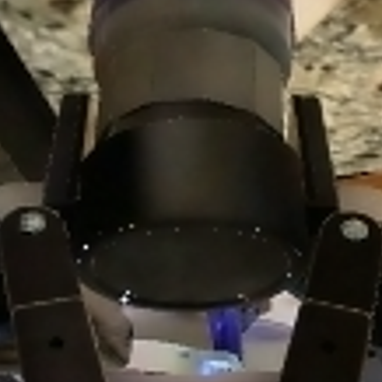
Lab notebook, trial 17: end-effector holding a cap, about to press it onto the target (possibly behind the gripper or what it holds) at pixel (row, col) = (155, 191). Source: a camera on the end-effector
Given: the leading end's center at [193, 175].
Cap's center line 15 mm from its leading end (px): [192, 244]
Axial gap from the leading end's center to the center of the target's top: 5.8 mm
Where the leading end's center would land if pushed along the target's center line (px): [194, 151]
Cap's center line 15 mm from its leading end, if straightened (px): [191, 243]
